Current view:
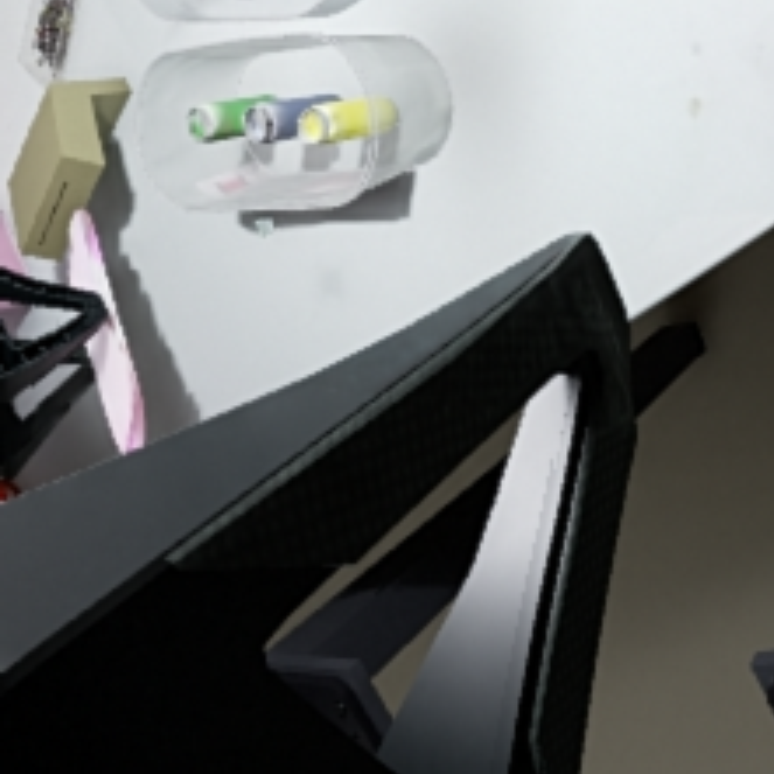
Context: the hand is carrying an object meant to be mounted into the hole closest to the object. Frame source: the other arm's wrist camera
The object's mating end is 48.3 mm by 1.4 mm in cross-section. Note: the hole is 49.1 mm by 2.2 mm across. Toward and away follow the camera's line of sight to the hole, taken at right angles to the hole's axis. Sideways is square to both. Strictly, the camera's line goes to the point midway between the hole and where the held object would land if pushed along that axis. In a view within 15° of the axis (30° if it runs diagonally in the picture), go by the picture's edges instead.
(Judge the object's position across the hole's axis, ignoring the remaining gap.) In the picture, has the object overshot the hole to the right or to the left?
It has overshot to the right.
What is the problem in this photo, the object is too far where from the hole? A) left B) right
B
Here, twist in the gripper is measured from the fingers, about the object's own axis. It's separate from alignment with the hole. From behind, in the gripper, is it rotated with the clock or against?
with
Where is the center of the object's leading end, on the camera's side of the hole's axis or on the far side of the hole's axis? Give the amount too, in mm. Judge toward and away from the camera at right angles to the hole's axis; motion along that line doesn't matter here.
Hard to tell from this view: probably between 0.0 mm and 11.0 mm to the far side. I'd look again from closer, or from another side.
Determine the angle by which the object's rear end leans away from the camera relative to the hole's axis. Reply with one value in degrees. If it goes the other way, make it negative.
0.8
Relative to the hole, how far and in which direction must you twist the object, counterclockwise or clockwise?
Twist it 4.8° clockwise.
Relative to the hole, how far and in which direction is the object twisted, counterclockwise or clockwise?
It's twisted 4.8° counterclockwise.
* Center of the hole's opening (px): (52,214)
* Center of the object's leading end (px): (72,220)
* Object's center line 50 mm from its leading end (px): (93,303)
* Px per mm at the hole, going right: 1.7
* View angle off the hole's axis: 50.2°
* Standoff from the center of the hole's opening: 2.8 mm
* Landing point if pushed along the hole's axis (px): (71,215)
